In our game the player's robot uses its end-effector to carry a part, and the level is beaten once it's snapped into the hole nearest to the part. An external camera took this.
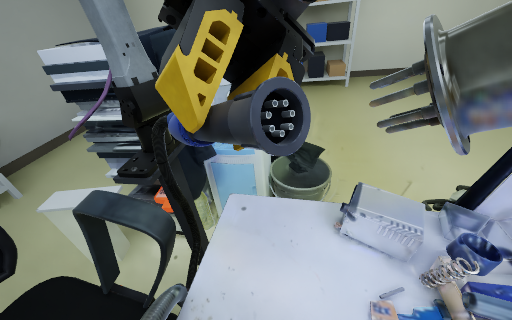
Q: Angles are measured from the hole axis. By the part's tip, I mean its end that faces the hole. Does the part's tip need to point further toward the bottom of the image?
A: No
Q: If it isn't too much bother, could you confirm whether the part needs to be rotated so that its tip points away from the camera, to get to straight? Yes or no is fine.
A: Yes
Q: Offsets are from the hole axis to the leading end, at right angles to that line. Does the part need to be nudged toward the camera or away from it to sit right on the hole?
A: Toward it
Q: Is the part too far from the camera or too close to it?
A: Too far from the camera, by 2 mm.
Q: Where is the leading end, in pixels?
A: [379, 107]
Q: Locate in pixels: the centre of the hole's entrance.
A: [283, 117]
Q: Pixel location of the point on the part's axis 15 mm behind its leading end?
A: [460, 82]
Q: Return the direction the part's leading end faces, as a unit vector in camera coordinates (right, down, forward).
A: [-0.64, 0.15, 0.75]
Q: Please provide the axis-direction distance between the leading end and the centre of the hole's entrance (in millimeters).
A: 34
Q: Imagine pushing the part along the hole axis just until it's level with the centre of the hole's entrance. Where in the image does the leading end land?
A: [288, 116]
